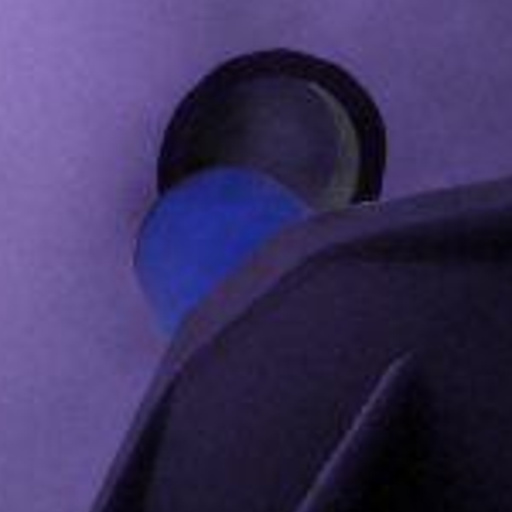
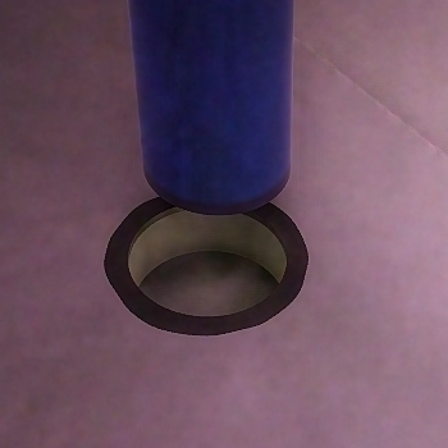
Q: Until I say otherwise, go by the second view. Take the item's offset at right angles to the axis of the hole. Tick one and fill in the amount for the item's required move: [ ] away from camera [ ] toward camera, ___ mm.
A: Toward camera, 8.8 mm
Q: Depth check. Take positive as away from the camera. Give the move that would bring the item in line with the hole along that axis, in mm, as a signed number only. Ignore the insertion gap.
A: -8.8
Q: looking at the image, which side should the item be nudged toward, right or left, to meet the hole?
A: left
